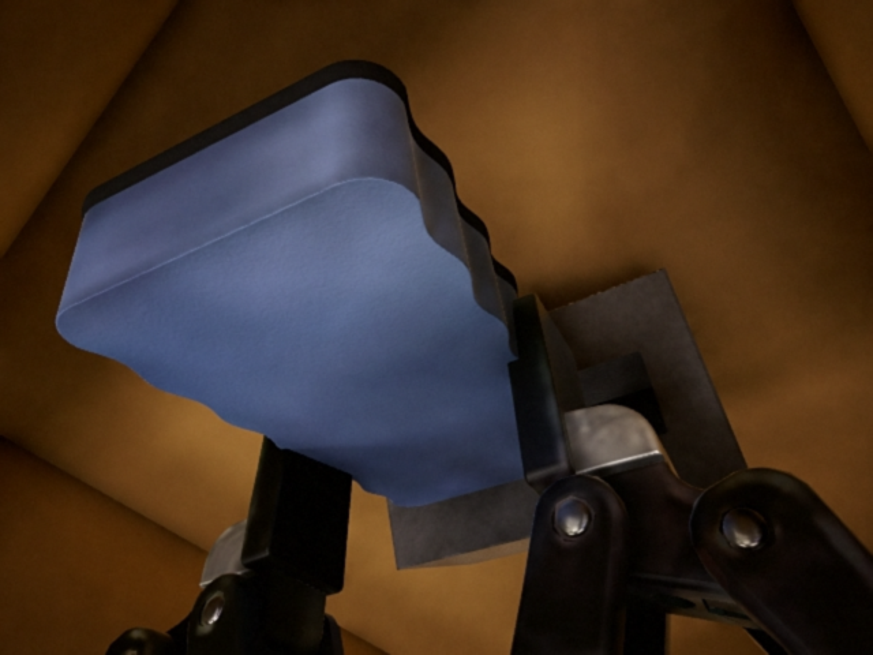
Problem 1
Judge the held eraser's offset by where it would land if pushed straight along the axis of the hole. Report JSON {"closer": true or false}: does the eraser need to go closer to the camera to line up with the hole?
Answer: {"closer": true}

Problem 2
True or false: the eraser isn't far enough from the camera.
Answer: False

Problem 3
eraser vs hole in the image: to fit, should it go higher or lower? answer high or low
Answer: high

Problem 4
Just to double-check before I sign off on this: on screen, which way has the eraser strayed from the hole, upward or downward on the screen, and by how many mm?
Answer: Downward, 13.8 mm

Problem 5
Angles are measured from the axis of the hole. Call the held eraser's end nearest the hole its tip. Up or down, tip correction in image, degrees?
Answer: Up 9°

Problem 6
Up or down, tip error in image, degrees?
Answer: Down 9°

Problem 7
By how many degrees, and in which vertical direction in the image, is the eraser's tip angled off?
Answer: 9° down
